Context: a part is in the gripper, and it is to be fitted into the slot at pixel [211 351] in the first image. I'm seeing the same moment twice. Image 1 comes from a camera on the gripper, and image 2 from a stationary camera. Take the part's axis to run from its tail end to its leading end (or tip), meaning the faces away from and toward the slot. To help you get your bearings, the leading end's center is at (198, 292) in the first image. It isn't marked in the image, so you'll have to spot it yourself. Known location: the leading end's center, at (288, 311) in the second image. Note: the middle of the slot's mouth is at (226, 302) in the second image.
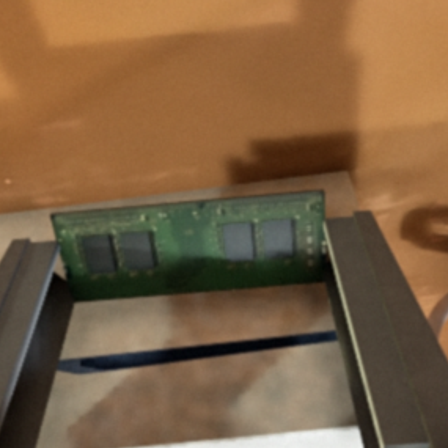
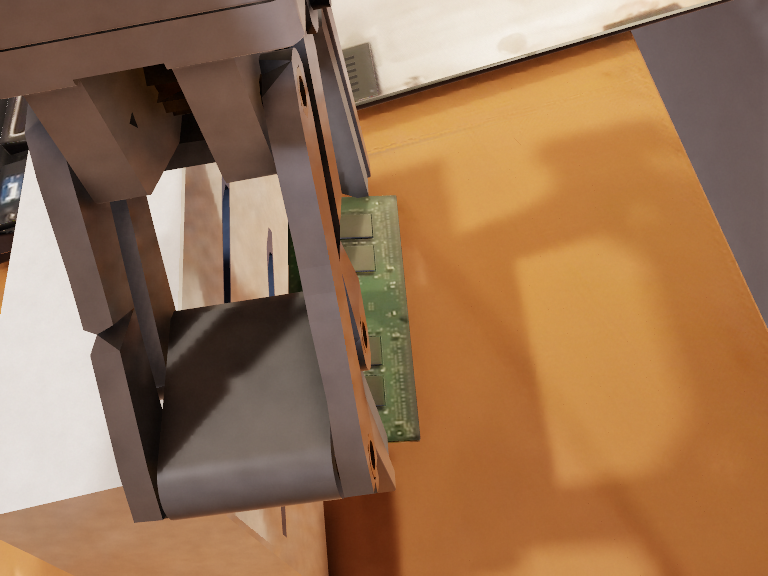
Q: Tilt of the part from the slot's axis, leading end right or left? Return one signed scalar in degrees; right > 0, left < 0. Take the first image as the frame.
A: -7
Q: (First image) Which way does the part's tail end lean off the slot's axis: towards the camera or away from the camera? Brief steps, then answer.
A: If it were straight, the part would be seen about 35° from end-on
It's seen about 51° from end-on
Its tail end leans 51 - 35 = 16° away from the camera, so its leading end points towards the camera
Answer: away
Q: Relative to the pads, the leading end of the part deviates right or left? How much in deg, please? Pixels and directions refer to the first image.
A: 0 degrees
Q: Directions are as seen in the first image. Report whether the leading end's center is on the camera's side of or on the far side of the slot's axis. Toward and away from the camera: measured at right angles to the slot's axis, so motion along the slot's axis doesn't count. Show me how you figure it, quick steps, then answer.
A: The first image: leading end at (198, 292), slot at (211, 351)
The second image: leading end at (288, 311), slot at (226, 302)
Let g be the gap along the axis, d the offset away from the first image's camera, and s the offset to the right in the first image
s ≈ 1.3 mm
In the first image it looks 15.5 mm out along the axis: 0.49 g + 0.87 d - 0.01 s = 15.5
In the second image it looks 13.4 mm out along the axis: 0.94 g + 0.3 d - 0.13 s = 13.4
Solving: g = 10.7 mm, d = 11.8 mm
Answer: far side
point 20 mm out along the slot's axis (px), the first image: (199, 311)
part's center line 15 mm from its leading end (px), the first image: (192, 246)
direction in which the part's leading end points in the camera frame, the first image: [0.10, 0.92, 0.38]
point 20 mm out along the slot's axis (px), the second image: (309, 280)
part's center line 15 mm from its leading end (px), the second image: (351, 308)
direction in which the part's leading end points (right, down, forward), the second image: [-1.00, 0.04, -0.06]
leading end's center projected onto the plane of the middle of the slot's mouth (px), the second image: (247, 322)
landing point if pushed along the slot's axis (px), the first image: (204, 313)
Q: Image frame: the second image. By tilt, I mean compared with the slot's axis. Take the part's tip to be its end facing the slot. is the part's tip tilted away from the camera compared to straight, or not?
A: no
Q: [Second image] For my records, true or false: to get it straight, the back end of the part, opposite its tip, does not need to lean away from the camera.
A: True
